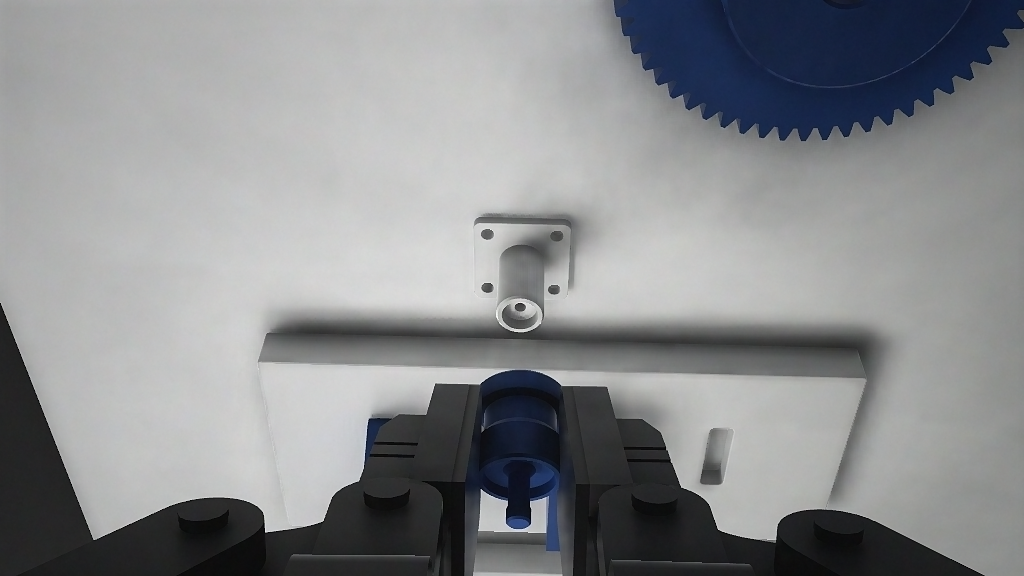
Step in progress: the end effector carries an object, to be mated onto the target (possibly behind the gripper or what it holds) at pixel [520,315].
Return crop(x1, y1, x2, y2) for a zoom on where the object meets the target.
crop(310, 210, 660, 560)
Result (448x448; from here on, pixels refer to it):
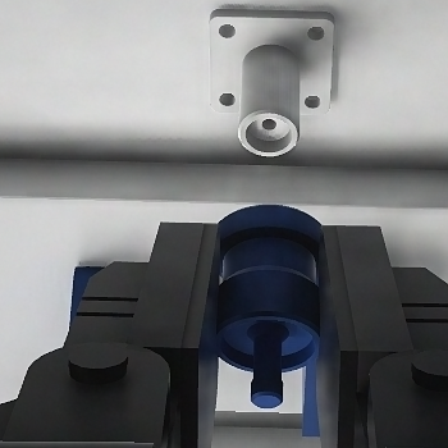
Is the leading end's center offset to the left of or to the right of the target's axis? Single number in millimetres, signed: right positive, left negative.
0.5
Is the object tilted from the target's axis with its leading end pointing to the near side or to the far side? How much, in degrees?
9 deg to the near side
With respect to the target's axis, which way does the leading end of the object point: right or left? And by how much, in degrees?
1 deg left
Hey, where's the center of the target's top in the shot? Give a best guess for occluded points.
(268, 135)
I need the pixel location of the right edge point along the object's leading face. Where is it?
(328, 239)
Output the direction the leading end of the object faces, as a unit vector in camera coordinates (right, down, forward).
[0.02, -0.75, 0.66]
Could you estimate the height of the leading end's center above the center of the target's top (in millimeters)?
19.2
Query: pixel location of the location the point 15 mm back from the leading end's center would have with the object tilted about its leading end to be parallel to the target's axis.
(267, 332)
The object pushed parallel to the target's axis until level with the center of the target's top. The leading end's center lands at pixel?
(272, 135)
